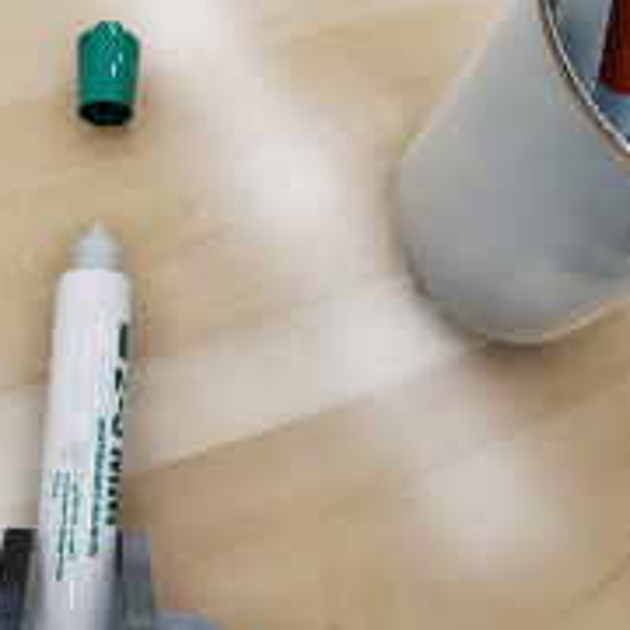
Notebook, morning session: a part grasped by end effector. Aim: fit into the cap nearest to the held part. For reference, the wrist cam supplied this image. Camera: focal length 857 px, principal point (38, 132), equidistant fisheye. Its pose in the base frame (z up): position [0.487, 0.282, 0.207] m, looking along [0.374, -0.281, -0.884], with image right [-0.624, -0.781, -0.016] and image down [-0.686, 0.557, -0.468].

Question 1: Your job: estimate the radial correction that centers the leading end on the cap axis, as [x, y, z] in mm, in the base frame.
[-0.2, -0.2, -1.0]
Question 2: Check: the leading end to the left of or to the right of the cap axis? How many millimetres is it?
0.3 mm left
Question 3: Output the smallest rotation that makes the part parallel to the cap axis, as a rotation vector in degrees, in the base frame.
[0, 0, 0]
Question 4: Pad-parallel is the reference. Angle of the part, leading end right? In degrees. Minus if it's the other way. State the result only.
1
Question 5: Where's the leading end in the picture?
(98, 221)
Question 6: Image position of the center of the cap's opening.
(105, 113)
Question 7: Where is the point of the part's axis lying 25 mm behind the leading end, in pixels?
(92, 318)
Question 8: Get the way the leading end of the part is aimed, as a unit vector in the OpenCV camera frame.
[0.08, -0.88, 0.47]
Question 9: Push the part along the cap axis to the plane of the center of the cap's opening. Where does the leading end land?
(104, 111)
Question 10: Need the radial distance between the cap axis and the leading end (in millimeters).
1.1
